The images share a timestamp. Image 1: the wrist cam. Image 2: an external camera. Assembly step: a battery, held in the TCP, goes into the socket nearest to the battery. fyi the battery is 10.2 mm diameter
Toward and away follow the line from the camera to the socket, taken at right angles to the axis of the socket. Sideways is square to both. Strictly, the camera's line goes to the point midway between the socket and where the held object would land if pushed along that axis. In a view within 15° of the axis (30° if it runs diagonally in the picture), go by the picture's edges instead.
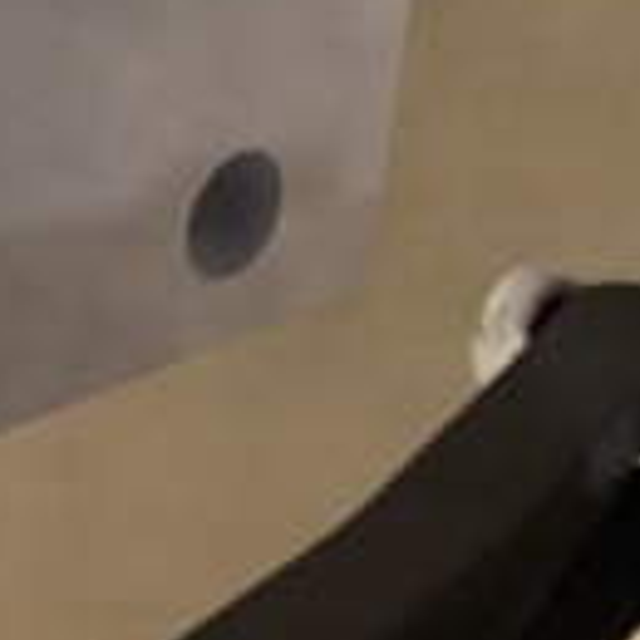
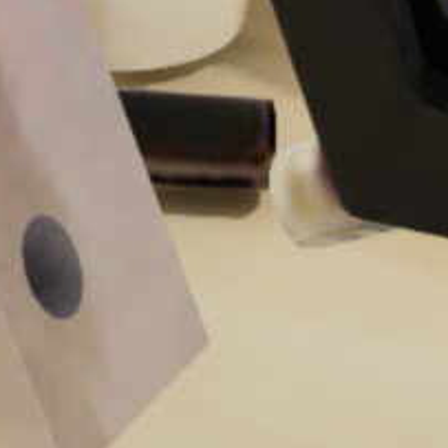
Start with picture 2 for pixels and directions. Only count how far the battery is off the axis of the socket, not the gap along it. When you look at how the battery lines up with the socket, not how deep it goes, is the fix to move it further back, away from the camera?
No
